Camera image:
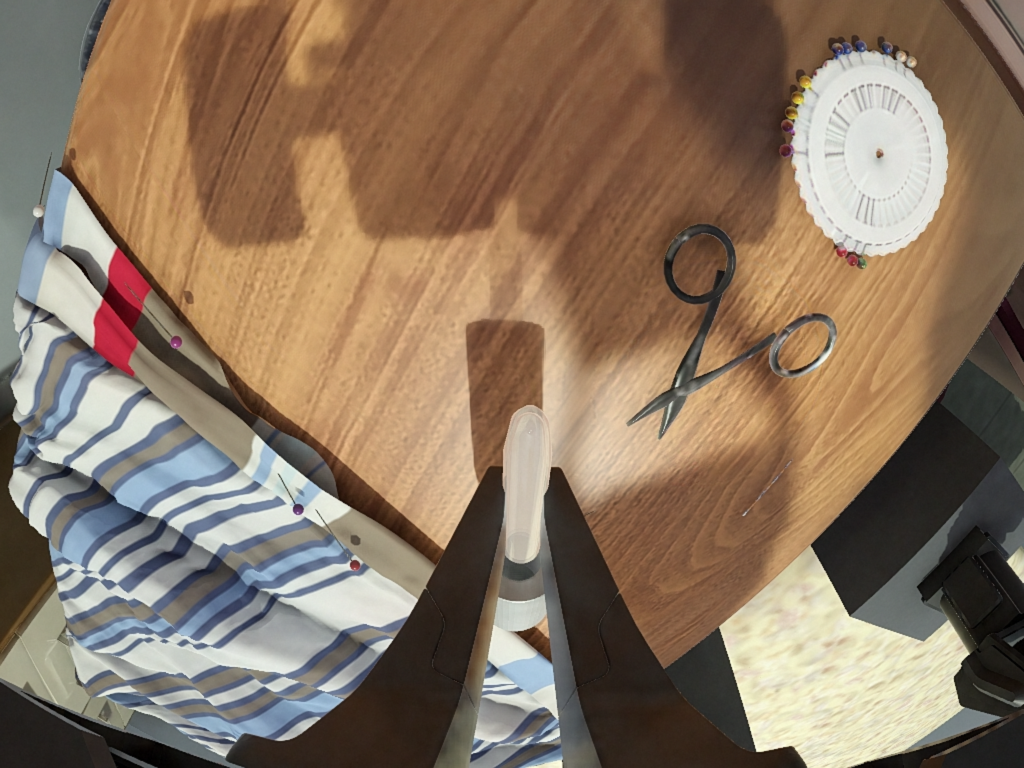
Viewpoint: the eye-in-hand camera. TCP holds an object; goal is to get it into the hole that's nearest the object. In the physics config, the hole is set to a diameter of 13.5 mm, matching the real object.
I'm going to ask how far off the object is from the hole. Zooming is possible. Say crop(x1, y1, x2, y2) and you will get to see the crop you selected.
crop(450, 480, 580, 610)
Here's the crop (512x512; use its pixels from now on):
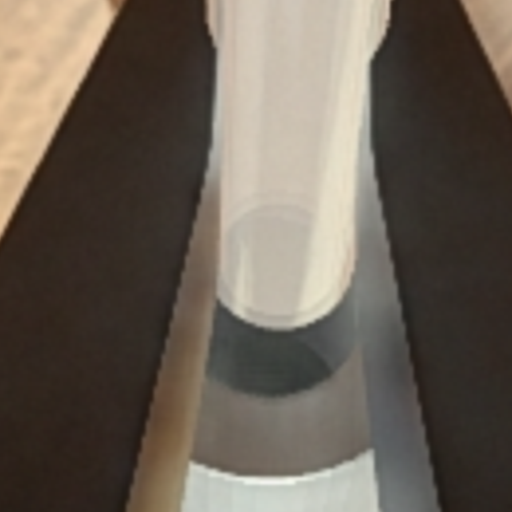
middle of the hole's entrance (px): (269, 305)
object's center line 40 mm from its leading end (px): (297, 22)
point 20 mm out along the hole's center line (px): (278, 206)
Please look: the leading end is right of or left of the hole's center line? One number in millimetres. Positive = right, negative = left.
0.4
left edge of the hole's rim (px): (173, 296)
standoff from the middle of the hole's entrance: 0.3 mm
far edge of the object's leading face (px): (285, 190)
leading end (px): (279, 258)
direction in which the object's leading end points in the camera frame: [-0.01, 0.60, 0.80]
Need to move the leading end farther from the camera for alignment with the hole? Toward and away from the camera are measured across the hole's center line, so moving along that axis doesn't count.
no
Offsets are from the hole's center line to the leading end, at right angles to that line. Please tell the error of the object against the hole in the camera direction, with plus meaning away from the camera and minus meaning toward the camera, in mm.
+3.6 mm
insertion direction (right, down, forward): [-0.02, 0.61, 0.79]
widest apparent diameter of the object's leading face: 149 px
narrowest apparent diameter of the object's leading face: 138 px
